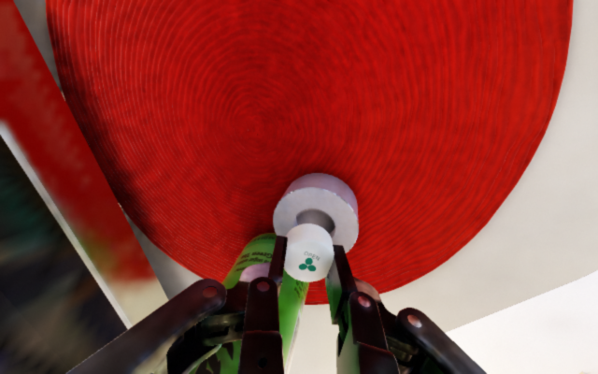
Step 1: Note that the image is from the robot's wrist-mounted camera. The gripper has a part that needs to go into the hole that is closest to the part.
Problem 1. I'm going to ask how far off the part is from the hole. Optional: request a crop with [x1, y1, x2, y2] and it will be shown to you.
[240, 180, 350, 290]
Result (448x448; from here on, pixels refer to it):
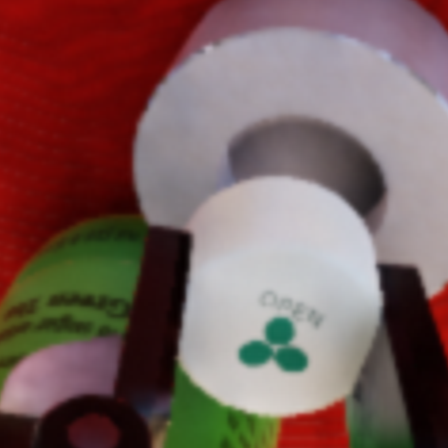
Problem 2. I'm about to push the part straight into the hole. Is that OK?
No. Swing the part's back end 11° left and 5° away from the camera, pivoting on its leading end. Shift the part 0.1 cm right and 0.3 cm away from the camera. Then guide it straight in.
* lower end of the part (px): (275, 258)
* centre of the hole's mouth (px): (299, 192)
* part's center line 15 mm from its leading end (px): (277, 324)
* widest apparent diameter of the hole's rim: 176 px
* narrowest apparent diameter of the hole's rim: 145 px
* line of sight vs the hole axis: 35°
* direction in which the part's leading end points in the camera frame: [0.02, -0.36, 0.93]
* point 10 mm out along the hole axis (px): (290, 225)
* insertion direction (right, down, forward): [0.22, -0.39, 0.89]
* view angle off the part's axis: 36°
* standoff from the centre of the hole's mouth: 2.3 cm
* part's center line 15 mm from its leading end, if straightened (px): (255, 325)
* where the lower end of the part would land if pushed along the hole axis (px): (298, 177)
